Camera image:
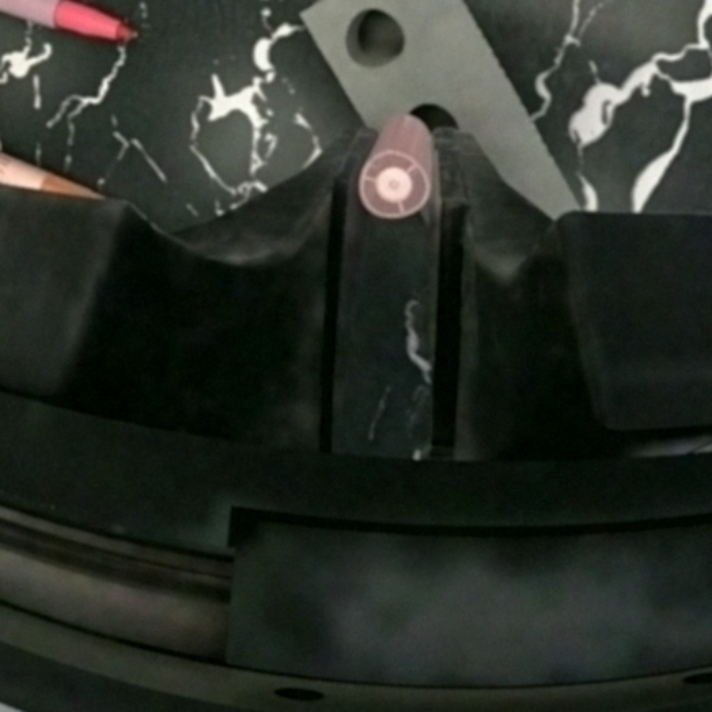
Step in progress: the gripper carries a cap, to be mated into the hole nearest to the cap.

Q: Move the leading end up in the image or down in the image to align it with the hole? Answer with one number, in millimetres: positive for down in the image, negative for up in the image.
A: 0

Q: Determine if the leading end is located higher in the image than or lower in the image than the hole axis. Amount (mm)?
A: 0 mm

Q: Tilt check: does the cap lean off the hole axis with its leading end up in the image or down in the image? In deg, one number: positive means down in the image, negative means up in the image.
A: 0

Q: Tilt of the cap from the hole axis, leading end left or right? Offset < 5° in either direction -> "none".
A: none

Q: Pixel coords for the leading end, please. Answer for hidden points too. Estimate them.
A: (405, 139)

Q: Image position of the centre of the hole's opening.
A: (430, 132)

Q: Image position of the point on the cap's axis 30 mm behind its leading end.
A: (396, 173)

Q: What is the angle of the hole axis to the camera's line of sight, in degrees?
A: 12°

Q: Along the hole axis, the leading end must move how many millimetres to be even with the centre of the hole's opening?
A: Can't tell exactly when looking along the axis: probably 0 to 11 mm. A look from the side would help.

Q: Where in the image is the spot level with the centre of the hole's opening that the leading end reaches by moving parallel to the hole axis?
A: (406, 133)

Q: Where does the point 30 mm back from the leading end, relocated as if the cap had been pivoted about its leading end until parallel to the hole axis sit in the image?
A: (396, 172)

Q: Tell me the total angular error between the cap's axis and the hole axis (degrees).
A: 0°
